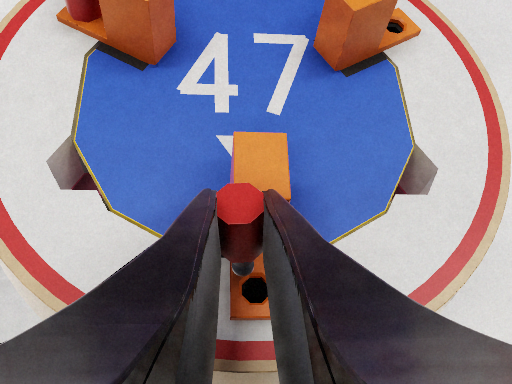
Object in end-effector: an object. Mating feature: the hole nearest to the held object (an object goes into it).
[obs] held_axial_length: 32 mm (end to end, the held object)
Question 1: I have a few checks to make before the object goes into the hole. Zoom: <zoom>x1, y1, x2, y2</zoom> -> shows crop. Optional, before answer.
<zoom>170, 210, 310, 350</zoom>
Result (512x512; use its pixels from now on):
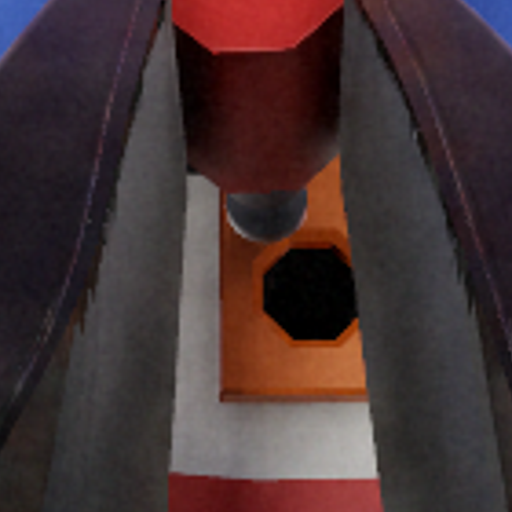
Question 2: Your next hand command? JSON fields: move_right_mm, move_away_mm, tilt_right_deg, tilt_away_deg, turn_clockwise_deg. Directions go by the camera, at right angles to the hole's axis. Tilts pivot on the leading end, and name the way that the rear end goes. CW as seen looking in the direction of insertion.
{"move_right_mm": 4.2, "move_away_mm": -3.0, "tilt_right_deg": 8, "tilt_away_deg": -8, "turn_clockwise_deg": 0}
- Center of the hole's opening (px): [312, 287]
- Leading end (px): [268, 231]
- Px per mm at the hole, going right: 13.4
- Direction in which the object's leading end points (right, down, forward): [0.02, 0.63, 0.77]
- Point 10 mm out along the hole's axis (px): [325, 240]
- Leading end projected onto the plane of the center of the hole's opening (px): [267, 236]
